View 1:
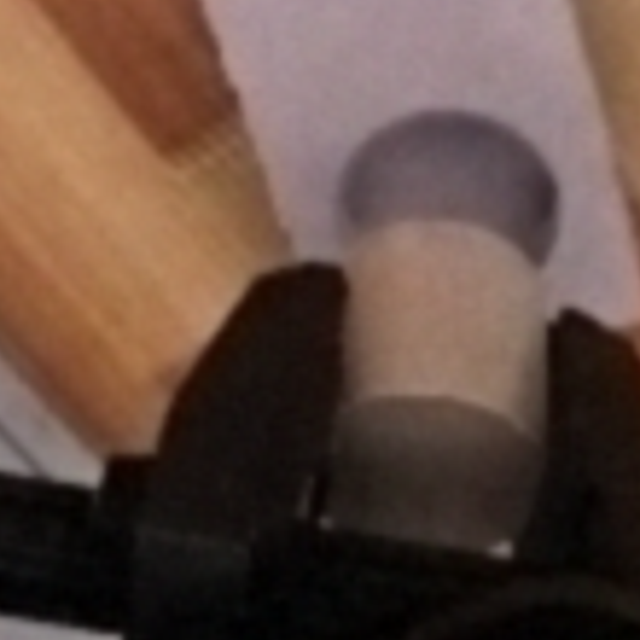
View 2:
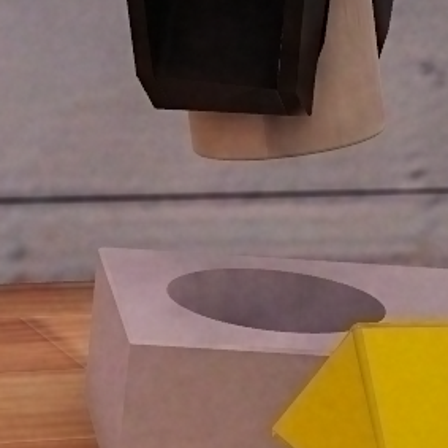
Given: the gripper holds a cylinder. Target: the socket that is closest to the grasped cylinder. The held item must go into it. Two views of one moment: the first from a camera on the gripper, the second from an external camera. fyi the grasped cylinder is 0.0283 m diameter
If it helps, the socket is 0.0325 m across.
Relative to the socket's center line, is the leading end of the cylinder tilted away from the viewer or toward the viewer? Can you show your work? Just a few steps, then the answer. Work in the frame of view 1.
If it were straight, the cylinder would be seen about 30° from end-on
It's seen about 43° from end-on
Its rear end leans 43 - 30 = 13° away from the viewer, so its leading end points toward the viewer
Answer: toward
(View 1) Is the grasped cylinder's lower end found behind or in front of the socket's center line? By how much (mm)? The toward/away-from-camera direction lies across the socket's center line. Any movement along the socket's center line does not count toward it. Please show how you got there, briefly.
View 1: leading end at (435, 302), socket at (445, 214)
View 2: leading end at (289, 139), socket at (276, 299)
Let g be the gap along the axis, d the offset away from view 1's camera, and s the offset to the right in view 1
s ≈ -0.6 mm
In view 1 it looks 11.3 mm out along the axis: 0.44 g + 0.9 d = 11.3
In view 2 it looks 23.4 mm out along the axis: 0.96 g + 0.04 d - 0.27 s = 23.4
Solving: g = 24.2 mm, d = 0.7 mm
Answer: behind, 0.7 mm
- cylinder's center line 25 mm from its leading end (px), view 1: (425, 451)
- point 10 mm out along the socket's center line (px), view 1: (443, 246)
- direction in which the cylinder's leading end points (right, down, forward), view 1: [0.13, -0.61, 0.78]
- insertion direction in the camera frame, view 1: [0.13, -0.41, 0.90]
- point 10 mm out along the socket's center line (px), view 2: (283, 234)
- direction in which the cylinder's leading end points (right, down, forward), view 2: [0.14, 0.96, 0.24]
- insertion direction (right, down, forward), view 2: [-0.09, 0.95, 0.29]
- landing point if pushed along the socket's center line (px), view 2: (271, 297)
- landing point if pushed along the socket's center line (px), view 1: (440, 219)
